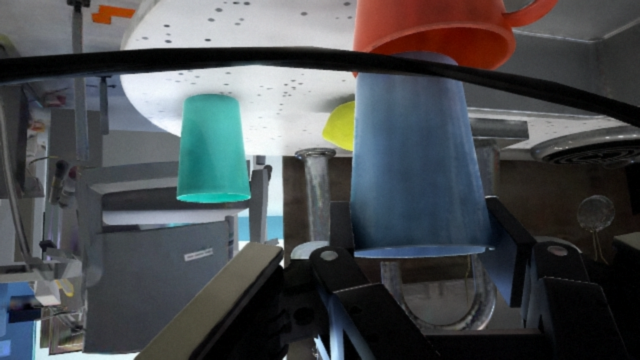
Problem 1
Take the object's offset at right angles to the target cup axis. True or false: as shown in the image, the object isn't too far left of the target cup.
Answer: False
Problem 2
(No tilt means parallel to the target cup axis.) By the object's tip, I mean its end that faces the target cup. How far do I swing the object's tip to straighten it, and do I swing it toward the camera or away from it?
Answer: 4°, toward the camera
